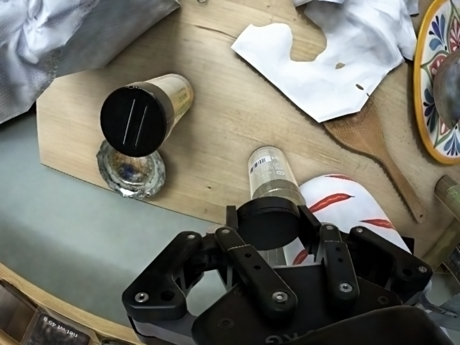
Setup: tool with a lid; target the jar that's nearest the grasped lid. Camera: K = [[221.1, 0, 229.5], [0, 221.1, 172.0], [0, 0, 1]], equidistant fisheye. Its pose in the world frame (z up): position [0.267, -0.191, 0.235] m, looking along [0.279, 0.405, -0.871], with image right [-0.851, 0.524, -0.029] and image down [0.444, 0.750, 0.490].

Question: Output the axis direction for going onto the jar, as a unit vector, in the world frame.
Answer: [0.00, 0.00, -1.00]
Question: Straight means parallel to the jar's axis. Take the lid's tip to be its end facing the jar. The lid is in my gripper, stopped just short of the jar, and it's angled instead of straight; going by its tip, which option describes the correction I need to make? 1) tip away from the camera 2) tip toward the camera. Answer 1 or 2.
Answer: 1
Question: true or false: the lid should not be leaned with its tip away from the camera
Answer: false
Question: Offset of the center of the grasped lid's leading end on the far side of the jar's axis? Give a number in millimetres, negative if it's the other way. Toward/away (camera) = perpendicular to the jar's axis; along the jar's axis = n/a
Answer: -11
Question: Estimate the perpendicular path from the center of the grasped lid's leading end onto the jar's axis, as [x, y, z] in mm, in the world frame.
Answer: [-7.8, 14.1, 0.0]
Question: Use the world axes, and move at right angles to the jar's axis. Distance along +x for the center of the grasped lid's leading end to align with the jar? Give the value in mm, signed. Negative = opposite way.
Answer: -8
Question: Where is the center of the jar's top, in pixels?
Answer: (280, 216)
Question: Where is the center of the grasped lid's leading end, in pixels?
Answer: (266, 219)
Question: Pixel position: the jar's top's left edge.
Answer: (253, 222)
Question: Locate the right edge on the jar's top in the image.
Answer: (307, 211)
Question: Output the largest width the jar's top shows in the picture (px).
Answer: 55
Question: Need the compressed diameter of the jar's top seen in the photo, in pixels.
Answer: 40
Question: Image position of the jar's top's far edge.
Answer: (283, 235)
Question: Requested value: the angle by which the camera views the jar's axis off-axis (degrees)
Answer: 42
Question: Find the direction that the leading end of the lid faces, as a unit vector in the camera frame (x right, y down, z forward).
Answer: [-0.02, -0.63, 0.77]
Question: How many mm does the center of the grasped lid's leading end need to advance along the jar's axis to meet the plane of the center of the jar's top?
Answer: 12 mm
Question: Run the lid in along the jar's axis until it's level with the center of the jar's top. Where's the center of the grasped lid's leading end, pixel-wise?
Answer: (264, 209)
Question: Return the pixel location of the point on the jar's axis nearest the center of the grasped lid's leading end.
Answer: (282, 226)
